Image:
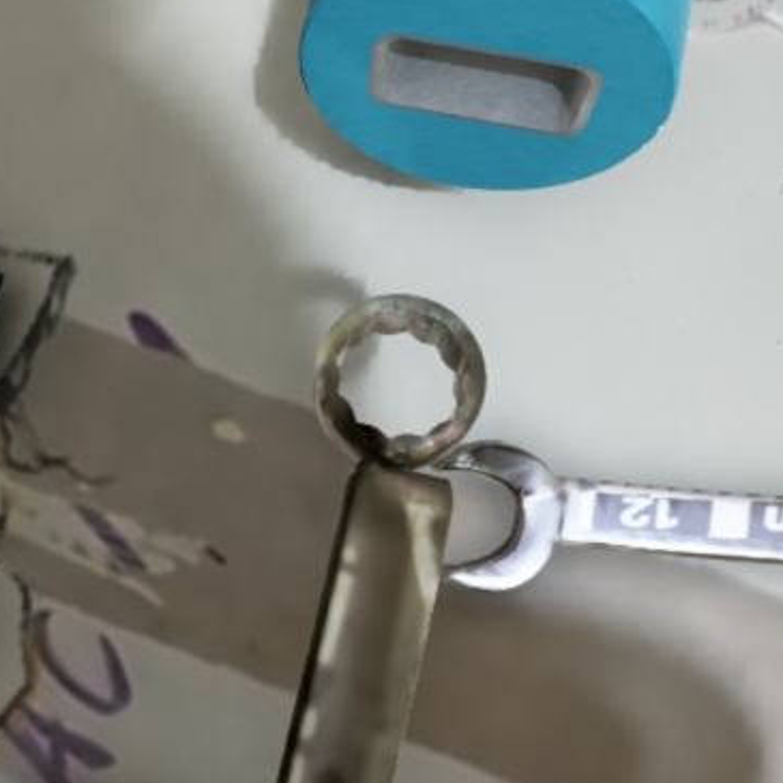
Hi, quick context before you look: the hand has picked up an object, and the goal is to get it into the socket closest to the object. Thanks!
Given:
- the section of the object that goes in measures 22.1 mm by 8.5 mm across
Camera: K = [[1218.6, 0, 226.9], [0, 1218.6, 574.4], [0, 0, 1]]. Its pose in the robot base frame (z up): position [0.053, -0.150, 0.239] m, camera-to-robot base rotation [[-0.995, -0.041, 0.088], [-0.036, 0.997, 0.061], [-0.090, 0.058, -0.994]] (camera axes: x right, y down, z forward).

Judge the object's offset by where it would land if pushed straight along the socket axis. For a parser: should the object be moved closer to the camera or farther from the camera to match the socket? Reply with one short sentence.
It should be moved closer to the camera.
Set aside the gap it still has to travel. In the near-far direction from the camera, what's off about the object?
It's too far from the camera.
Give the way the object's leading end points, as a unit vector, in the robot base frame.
[-0.17, -0.96, -0.22]
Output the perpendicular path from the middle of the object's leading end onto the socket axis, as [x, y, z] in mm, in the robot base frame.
[-3.1, -0.1, 1.9]
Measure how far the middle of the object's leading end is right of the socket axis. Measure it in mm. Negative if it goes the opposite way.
-3
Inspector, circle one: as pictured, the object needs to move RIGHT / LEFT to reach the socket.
Right
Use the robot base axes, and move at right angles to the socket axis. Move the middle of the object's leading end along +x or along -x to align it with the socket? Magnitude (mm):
-x, 3 mm
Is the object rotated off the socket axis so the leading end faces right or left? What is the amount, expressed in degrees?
right, 1 degree
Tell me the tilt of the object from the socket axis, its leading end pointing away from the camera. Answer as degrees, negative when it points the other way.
-4
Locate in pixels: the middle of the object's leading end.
(413, 302)
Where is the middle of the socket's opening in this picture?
(481, 87)
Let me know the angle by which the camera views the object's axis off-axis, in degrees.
68 degrees
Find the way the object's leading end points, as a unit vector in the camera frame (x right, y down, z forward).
[0.22, -0.97, 0.14]
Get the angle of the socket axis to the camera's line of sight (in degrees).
54 degrees
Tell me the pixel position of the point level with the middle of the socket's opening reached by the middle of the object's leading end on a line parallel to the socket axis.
(456, 92)
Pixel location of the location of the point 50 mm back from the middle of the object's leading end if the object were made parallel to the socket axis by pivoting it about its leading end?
(339, 672)
